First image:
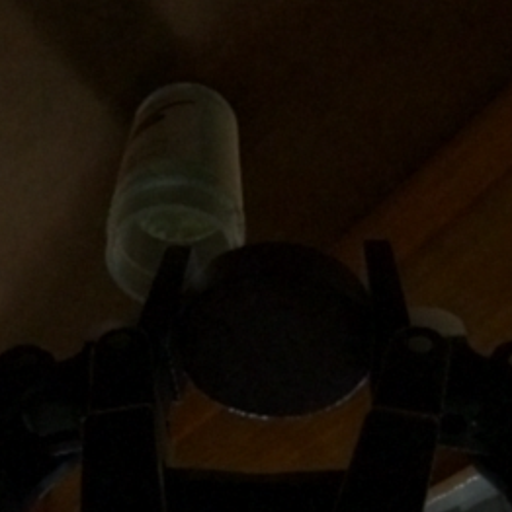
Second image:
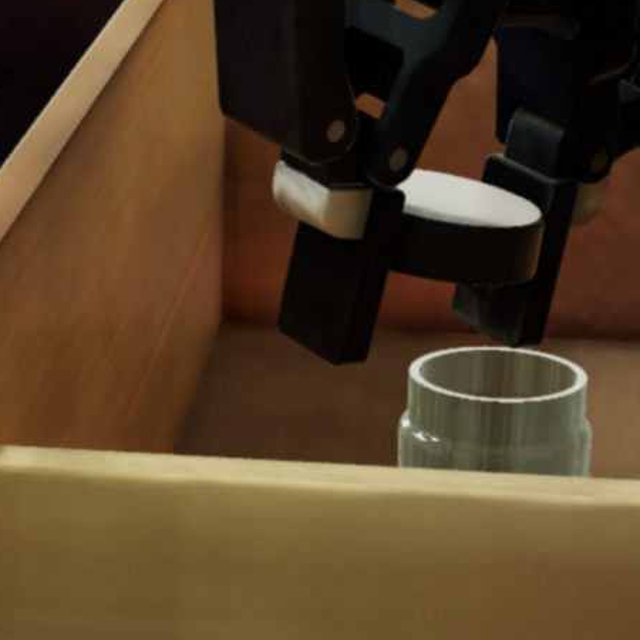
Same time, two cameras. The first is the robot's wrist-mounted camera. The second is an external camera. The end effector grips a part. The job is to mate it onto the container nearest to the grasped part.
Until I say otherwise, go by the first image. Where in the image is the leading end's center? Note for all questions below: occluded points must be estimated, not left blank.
(276, 319)
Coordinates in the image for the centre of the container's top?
(173, 261)
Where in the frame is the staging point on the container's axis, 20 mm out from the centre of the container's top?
(170, 310)
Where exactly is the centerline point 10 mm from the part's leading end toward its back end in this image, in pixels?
(275, 349)
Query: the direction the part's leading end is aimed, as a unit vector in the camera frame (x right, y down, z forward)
[0.09, -0.58, 0.81]
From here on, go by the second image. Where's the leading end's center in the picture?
(429, 252)
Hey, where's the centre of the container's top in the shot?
(497, 373)
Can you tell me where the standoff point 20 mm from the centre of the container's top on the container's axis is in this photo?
(501, 284)
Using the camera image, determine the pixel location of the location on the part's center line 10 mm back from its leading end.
(438, 205)
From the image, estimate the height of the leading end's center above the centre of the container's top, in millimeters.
32.7 mm
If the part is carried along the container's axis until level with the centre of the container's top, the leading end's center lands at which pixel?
(424, 403)
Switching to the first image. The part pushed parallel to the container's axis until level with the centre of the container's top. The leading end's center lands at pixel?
(265, 235)
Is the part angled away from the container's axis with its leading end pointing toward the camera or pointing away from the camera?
Away
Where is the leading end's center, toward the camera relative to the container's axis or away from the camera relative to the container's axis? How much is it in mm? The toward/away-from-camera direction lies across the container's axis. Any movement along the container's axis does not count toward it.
Toward, 8.2 mm
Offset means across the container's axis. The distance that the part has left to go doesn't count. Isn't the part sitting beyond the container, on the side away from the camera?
No
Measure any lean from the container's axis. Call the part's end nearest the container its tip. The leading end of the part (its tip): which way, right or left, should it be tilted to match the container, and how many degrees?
Left, 8°
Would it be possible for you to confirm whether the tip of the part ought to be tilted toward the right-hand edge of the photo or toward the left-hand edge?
It ought to be tilted toward the left-hand edge.
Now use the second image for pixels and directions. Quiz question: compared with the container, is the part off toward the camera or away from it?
Toward it
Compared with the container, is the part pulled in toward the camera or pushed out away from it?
Pulled in
